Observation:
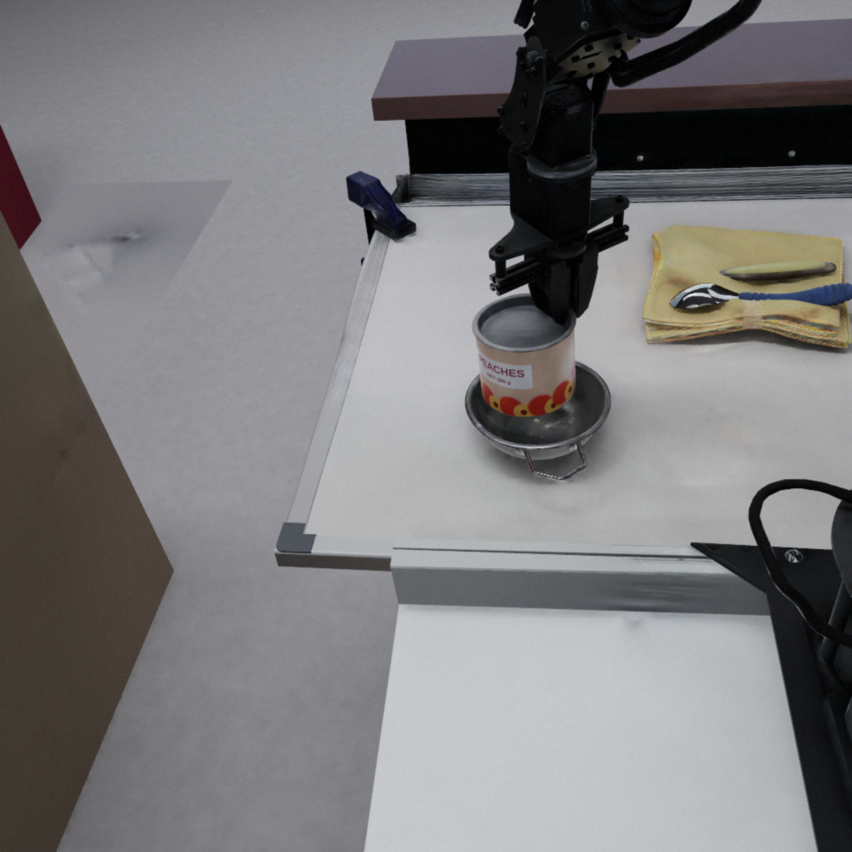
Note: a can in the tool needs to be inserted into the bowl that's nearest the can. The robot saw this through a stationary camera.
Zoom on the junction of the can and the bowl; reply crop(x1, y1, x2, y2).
crop(360, 230, 650, 520)
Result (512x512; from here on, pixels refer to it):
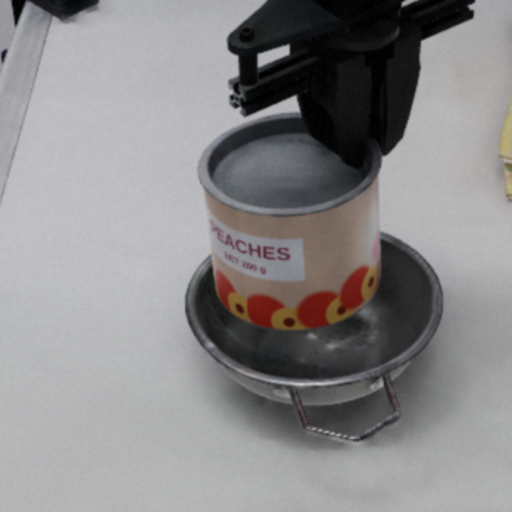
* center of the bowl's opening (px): [313, 297]
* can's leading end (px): [297, 279]
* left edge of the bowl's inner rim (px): [194, 299]
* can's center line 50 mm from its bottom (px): [290, 173]
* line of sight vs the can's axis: 51°
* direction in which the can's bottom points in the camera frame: [0.13, 0.75, 0.65]
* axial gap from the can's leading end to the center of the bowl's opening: 3.6 mm
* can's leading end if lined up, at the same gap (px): [313, 290]
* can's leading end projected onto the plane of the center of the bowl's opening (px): [297, 286]
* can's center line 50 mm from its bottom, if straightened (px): [295, 175]

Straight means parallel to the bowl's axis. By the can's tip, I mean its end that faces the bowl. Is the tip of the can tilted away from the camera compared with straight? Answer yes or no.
no

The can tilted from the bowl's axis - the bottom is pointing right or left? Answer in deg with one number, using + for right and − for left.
2

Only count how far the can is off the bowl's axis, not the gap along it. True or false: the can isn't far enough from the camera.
False

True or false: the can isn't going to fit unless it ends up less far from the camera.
True
